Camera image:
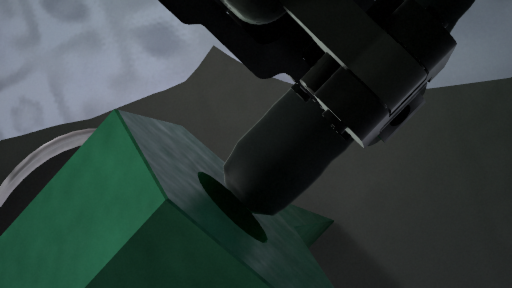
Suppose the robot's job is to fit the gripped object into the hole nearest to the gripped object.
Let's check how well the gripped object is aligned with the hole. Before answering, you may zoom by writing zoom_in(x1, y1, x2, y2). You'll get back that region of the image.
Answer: zoom_in(150, 108, 330, 288)
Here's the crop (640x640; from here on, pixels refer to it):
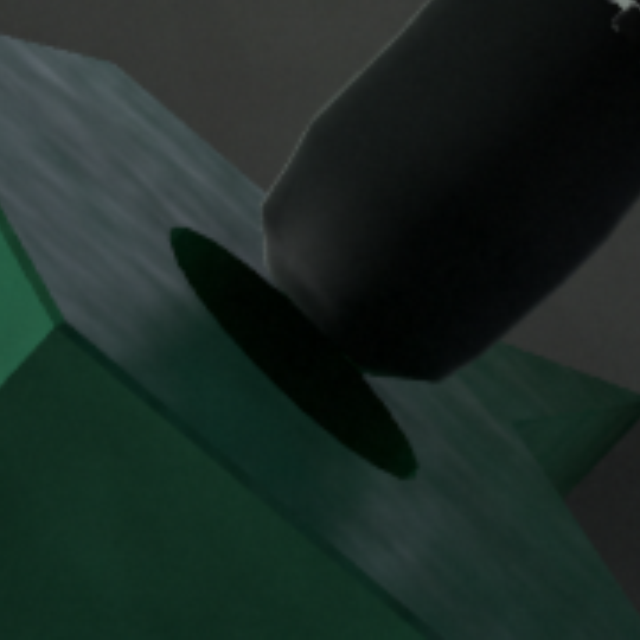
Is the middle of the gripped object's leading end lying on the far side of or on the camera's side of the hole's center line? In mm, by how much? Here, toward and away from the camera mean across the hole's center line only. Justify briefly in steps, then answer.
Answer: Leading end at (316, 321), hole at (293, 351)
Gap along the axis ≈ 1.3 mm
Pushed straight in, it lands at (304, 334)
Its miss has a component of 20.2 px away from the camera
Scale that way ≈ 3.28 px/mm
Offset = 20.2 / 3.28 = 6.2 mm
So: 6.2 mm to the far side
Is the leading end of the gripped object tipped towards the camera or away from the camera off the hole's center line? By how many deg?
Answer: 7° towards
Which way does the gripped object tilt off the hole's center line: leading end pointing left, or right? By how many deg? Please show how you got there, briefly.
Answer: Leading end at (316, 321)
20 mm back along its center line: (512, 125)
If it were straight, that would be at (502, 121)
The difference has a component of 9.1 px right
At about 13.97 px/mm, that's 9.1 / 13.97 = 0.7 mm
Its tail end leans asin(0.7 / 20) = 2° that way, so its leading end points left
So: 2° left
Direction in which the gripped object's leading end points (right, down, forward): [-0.70, 0.71, 0.08]
